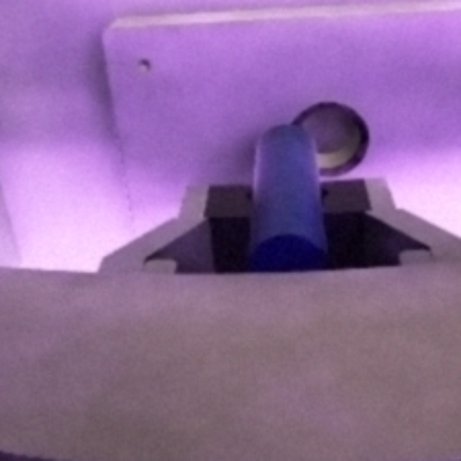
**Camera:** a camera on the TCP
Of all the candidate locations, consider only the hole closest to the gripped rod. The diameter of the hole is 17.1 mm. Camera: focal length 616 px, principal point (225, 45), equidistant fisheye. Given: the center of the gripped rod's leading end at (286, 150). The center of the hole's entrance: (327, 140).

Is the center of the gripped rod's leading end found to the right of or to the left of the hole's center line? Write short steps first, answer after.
Leading end at (286, 150), hole at (327, 140)
Gap along the axis ≈ 0.5 mm
Pushed straight in, it lands at (286, 149)
Its miss has a component of 42.1 px to the left
Scale that way ≈ 3.83 px/mm
Offset = 42.1 / 3.83 = 11.0 mm
So: left
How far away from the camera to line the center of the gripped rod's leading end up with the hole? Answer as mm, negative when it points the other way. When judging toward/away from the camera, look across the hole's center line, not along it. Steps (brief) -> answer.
Leading end at (286, 150), hole at (327, 140)
Gap along the axis ≈ 0.5 mm
Pushed straight in, it lands at (286, 149)
Its miss has a component of 4.7 px further from the camera
Scale that way ≈ 3.39 px/mm
Offset = 4.7 / 3.39 = 1.4 mm
So: -1.4
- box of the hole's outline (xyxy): [294, 110, 360, 169]
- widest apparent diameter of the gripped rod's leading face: 60 px
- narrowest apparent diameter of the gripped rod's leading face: 52 px
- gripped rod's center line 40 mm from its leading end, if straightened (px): (287, 240)
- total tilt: 0 deg
